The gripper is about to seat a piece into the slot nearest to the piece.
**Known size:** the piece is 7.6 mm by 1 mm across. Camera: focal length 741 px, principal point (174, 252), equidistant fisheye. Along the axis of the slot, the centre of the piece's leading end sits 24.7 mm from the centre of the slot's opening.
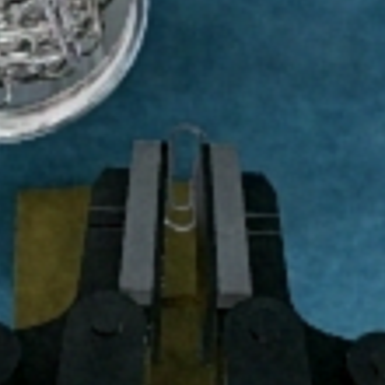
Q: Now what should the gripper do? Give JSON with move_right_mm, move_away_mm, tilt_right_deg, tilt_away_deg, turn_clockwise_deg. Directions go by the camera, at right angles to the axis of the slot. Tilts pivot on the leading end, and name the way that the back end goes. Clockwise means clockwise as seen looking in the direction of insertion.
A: {"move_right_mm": 0.1, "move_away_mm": -0.2, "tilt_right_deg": 0, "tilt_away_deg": 2, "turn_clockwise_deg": -16}
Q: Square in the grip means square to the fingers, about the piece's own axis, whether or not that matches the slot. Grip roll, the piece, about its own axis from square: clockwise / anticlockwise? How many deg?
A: Unclear from this view: probably between 14° clockwise and 19° anticlockwise. A closer look or another angle would help.
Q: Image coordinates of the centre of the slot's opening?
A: (174, 301)
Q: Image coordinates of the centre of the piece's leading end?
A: (178, 229)
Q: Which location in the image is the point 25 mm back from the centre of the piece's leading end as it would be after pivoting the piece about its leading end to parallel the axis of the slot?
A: (185, 138)
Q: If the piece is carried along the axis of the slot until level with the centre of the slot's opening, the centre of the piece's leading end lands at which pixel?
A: (173, 301)
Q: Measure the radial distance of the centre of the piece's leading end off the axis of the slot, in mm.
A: 0 mm
